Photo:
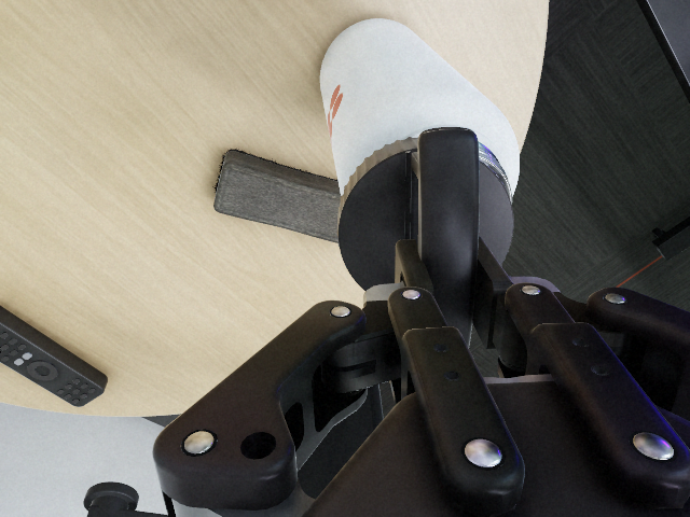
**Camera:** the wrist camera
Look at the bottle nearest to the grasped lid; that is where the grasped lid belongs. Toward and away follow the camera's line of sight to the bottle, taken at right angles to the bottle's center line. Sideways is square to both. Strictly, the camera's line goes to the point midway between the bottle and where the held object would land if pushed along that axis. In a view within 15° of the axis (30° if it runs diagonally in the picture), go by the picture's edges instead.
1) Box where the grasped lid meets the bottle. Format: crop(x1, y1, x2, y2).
crop(250, 80, 580, 410)
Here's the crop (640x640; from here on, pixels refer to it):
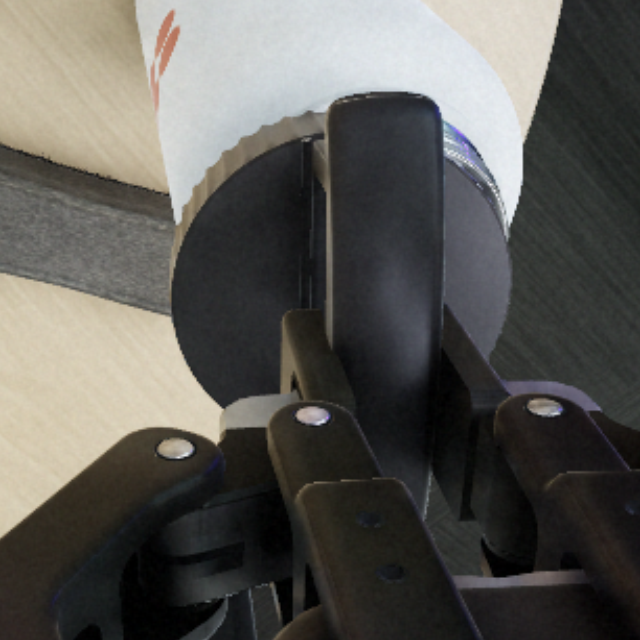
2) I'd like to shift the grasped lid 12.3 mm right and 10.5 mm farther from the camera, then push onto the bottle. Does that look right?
Not yet. Swing the grasped lid's rear end 10° farther from the camera, pivoting on its leading end. Then make that move, and guide it straight on.
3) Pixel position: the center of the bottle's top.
[386, 259]
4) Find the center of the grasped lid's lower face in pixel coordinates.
[325, 264]
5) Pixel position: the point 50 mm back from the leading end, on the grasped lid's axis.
[368, 364]
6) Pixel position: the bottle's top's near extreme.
[337, 157]
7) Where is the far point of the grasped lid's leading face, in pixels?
[387, 385]
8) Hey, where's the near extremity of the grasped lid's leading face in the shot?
[256, 127]
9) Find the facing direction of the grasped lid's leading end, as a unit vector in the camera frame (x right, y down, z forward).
[-0.01, -0.42, 0.91]
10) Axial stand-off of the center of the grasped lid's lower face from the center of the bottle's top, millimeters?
6.8 mm
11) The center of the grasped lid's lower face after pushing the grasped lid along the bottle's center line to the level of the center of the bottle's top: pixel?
[319, 249]
